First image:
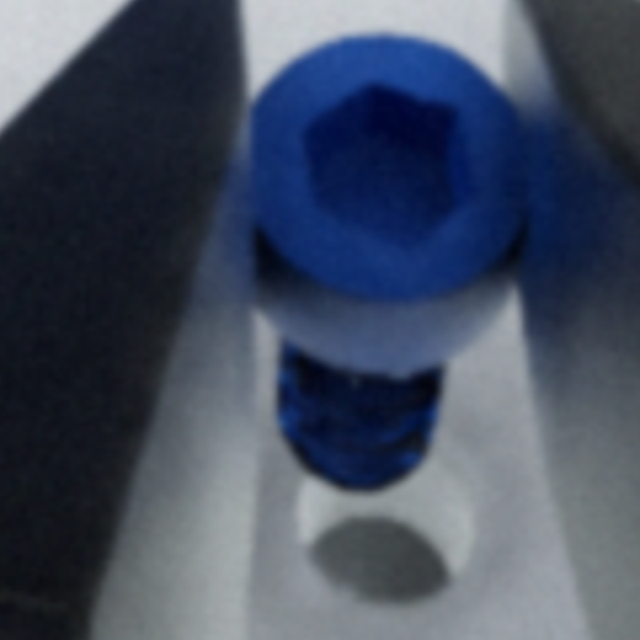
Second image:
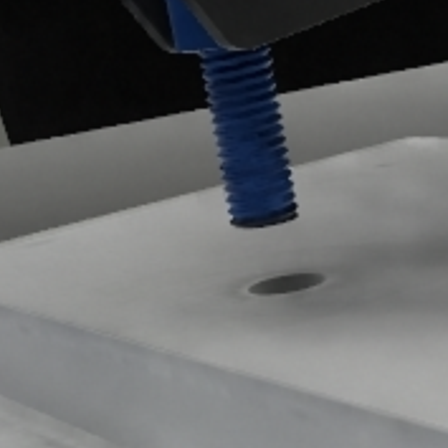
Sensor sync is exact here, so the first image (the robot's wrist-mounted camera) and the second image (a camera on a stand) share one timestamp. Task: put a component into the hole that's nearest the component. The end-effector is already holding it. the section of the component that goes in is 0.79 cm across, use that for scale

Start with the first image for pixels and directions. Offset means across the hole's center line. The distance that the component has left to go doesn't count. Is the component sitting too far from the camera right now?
Yes

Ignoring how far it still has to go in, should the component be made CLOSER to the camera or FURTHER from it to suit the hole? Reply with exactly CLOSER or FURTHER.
CLOSER

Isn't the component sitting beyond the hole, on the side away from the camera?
Yes

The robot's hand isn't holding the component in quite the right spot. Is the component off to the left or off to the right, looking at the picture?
It's off to the left.

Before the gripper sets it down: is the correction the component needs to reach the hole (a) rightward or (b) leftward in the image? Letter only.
a
